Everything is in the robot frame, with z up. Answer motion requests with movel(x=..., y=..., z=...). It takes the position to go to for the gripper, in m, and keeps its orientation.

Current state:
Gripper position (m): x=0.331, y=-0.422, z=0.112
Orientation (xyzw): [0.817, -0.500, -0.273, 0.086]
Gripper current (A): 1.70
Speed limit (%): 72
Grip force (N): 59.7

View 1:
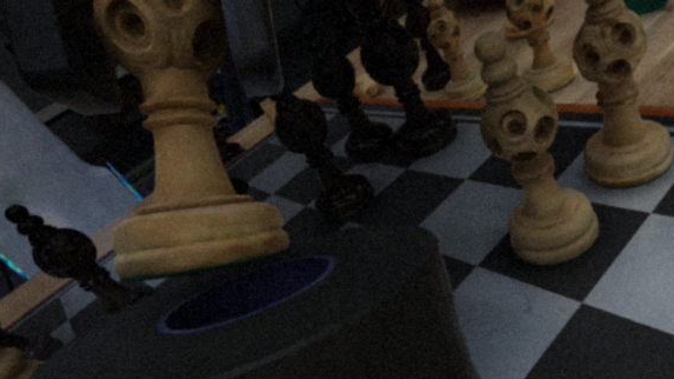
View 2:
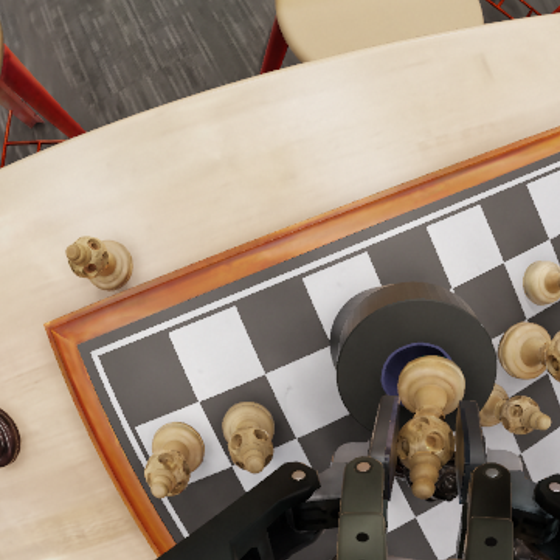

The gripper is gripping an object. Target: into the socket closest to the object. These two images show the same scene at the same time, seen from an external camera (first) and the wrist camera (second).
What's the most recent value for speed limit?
72%
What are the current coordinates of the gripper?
x=0.331, y=-0.422, z=0.112
